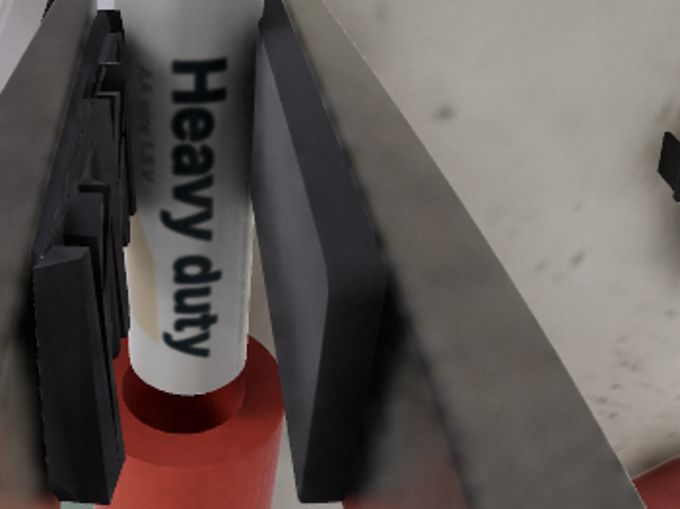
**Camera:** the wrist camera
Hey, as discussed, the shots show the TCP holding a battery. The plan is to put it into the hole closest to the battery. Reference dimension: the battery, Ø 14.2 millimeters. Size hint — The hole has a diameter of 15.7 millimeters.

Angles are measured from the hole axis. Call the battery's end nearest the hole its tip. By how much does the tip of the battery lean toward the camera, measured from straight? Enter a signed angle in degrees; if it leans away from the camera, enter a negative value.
4°
